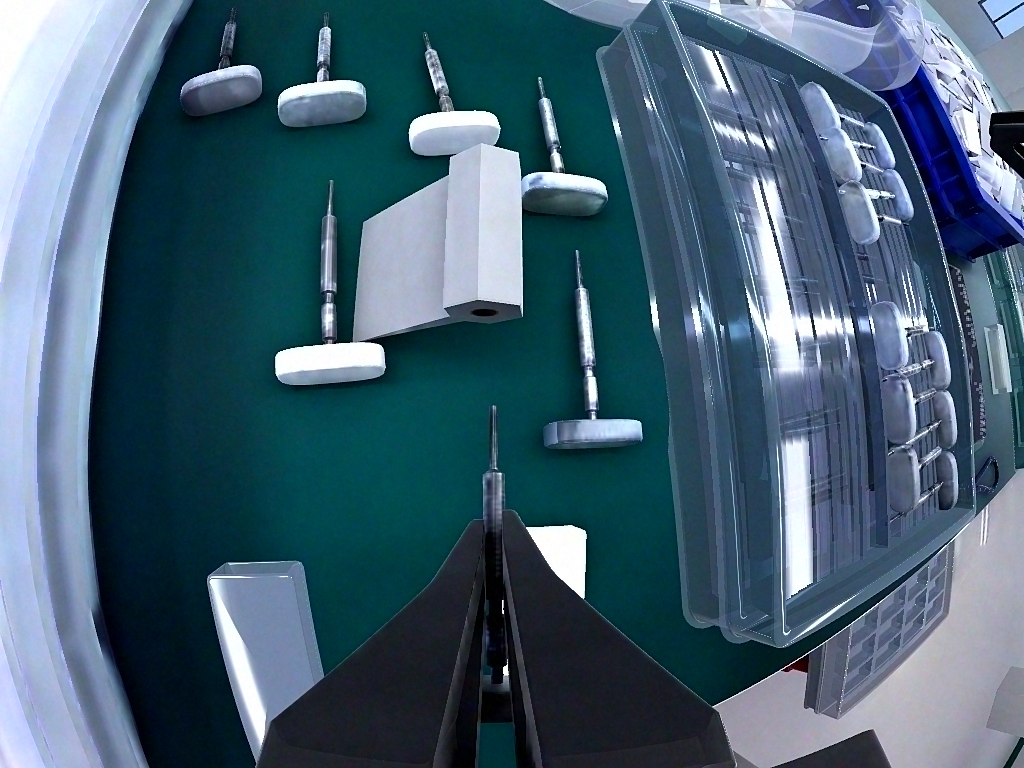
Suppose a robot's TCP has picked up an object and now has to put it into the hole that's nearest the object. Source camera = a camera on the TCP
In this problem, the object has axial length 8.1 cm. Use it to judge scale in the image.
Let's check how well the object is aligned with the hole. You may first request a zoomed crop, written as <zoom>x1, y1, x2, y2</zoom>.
<zoom>340, 270, 660, 590</zoom>
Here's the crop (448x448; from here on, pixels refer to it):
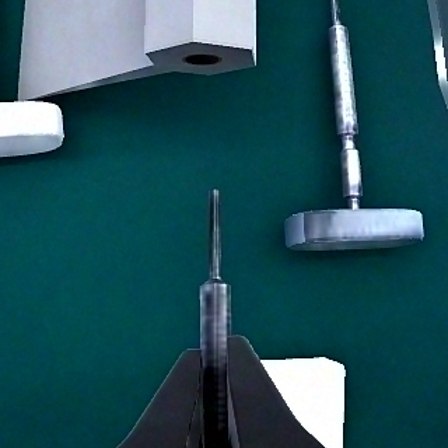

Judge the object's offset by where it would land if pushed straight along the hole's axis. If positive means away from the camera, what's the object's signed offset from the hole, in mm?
+2.8 mm

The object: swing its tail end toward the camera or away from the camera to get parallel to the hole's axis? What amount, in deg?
15° away

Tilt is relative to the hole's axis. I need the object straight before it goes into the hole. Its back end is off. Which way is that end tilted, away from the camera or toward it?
Toward the camera.

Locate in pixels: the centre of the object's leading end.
(214, 189)

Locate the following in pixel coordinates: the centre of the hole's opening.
(202, 59)

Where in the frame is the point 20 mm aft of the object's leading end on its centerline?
(215, 291)

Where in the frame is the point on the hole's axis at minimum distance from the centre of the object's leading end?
(201, 188)

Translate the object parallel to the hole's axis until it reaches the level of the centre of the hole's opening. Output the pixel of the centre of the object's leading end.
(214, 63)

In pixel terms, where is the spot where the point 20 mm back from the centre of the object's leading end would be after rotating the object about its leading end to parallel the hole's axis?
(215, 293)
